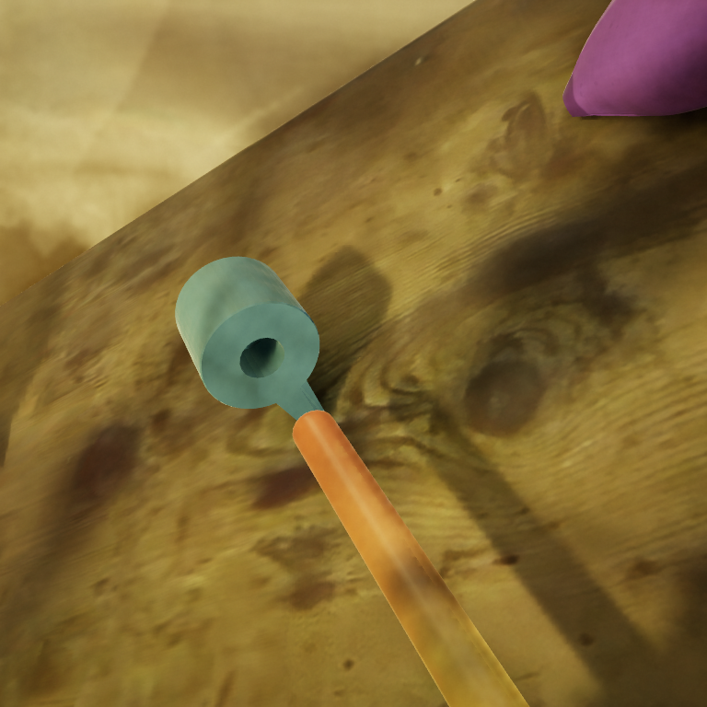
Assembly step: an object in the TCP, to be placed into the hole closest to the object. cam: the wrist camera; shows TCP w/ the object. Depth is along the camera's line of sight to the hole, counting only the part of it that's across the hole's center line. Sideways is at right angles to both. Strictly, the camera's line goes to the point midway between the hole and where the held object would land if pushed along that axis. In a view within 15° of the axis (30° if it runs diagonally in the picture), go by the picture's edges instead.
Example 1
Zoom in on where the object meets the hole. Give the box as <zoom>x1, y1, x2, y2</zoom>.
<zoom>150, 310, 450, 610</zoom>
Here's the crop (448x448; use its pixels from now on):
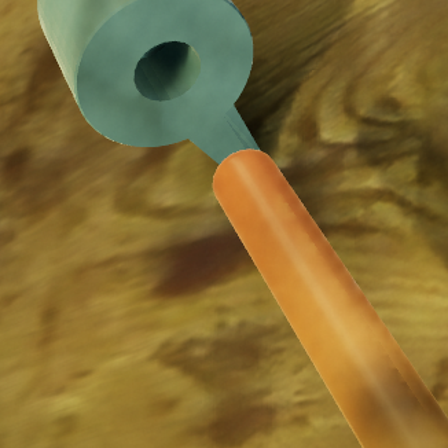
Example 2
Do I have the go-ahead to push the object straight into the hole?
Not yet. Shift the object 0.16 cm left and 0.25 cm to the near side. Then guide it straight in.
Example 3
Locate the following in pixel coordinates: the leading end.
(238, 169)
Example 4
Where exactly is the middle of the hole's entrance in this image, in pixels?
(167, 71)
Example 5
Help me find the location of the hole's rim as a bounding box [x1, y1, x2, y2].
[134, 41, 200, 100]
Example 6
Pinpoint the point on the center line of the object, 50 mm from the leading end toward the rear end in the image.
(369, 377)
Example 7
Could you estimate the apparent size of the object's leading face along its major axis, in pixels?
62 px
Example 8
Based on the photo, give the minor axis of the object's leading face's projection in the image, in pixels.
44 px
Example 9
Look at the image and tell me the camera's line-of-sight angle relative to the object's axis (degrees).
45°
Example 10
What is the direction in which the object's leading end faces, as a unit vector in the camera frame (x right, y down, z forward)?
[-0.42, -0.52, 0.74]
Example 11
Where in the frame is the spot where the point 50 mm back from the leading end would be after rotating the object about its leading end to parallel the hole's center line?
(368, 375)
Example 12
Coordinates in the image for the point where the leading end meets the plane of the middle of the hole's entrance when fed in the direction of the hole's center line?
(179, 75)
